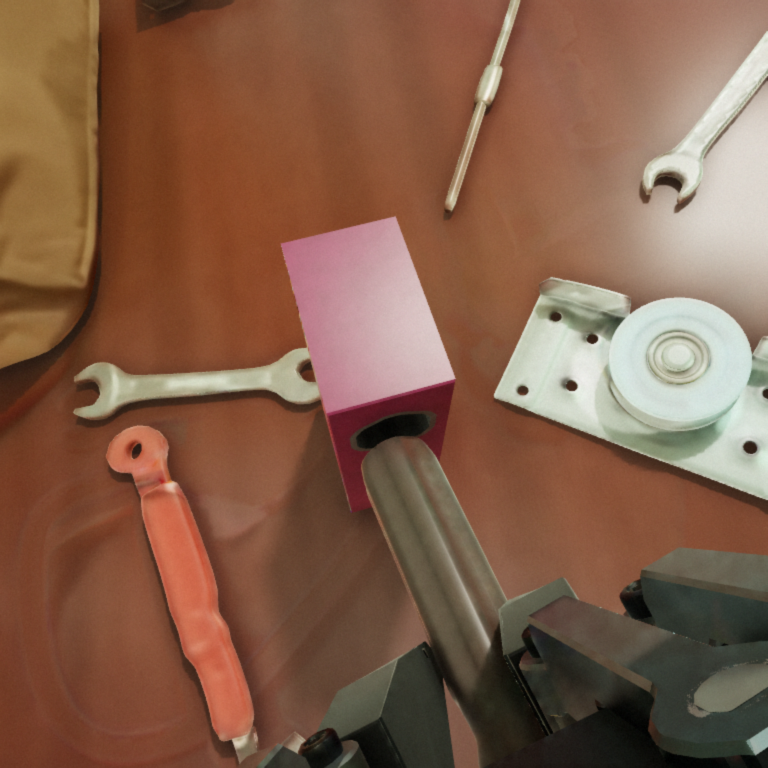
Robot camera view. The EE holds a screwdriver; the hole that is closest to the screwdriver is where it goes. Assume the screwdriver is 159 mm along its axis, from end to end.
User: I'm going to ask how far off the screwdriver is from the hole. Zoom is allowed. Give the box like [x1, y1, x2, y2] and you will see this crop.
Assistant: [290, 350, 680, 740]
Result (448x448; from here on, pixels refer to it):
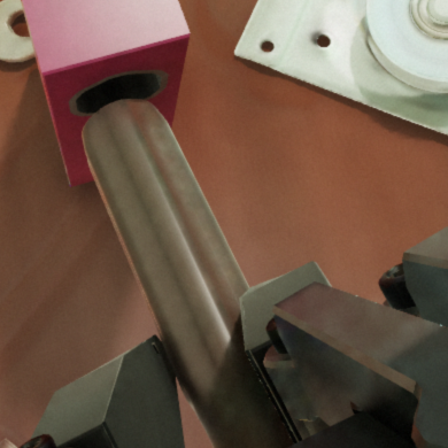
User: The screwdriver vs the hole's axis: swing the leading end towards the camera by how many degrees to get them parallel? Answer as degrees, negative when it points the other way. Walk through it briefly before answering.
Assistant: If it were straight, the screwdriver would be seen about 71° from end-on
It's seen about 56° from end-on
Its rear end leans 71 - 56 = 15° towards the camera, so its leading end points away from the camera
=> 15
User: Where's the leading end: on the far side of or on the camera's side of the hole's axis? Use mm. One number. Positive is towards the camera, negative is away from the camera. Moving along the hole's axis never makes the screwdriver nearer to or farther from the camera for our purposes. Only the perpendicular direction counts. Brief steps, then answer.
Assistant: Leading end at (115, 116), hole at (118, 94)
Gap along the axis ≈ 6.1 mm
Pushed straight in, it lands at (107, 92)
Its miss has a component of 4.3 px towards the camera
Scale that way ≈ 1.46 px/mm
Offset = 4.3 / 1.46 = 2.9 mm
=> 2.9
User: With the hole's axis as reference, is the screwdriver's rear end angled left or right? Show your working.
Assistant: Leading end at (115, 116)
50 mm back along its center line: (205, 315)
If it were straight, that would be at (182, 338)
The difference has a component of 27.7 px right
At about 5.06 px/mm, that's 27.7 / 5.06 = 5.5 mm
Its rear end leans asin(5.5 / 50) = 6° that way, so its leading end points left
=> right
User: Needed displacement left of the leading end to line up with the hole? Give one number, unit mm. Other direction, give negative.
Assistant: -2.4
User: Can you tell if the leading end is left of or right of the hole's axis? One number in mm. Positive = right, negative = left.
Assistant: -2.4
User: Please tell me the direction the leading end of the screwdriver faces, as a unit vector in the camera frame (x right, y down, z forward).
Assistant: [-0.34, -0.69, 0.64]
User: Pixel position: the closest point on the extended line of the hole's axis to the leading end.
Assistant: (126, 117)
